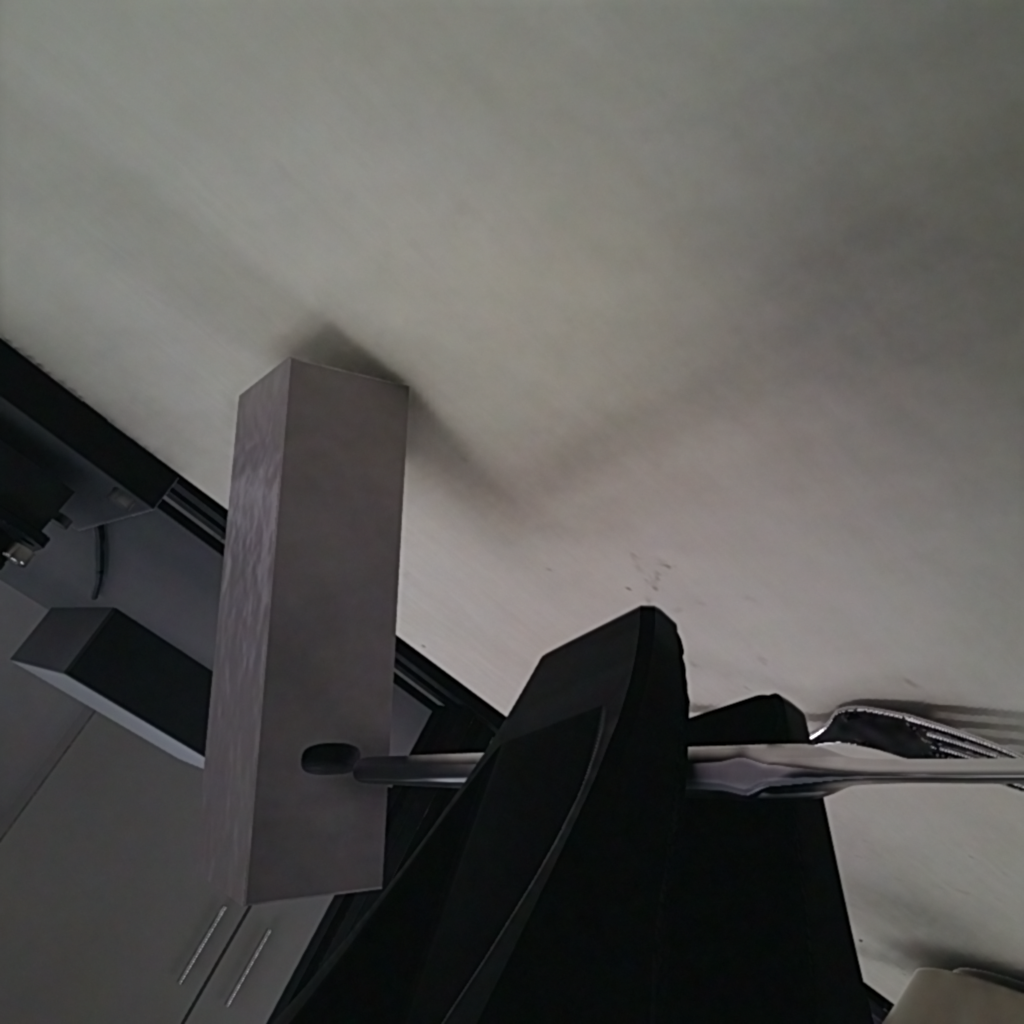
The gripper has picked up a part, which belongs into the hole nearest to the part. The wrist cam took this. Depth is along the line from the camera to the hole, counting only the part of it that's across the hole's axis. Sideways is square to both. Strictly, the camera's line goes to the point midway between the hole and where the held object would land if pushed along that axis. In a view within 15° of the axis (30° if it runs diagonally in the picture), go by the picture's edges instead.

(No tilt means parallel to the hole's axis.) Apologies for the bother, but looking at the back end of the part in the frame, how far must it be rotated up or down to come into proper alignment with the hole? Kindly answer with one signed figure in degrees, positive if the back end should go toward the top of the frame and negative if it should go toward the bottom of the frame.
-4°

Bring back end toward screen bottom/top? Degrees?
Toward screen bottom, 4°

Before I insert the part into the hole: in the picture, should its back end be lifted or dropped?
Dropped

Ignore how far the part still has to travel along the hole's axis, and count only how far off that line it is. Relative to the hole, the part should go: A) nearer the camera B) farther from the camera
A

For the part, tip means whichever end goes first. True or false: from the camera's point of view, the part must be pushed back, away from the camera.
False

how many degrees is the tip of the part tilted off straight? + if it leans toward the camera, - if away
-9°
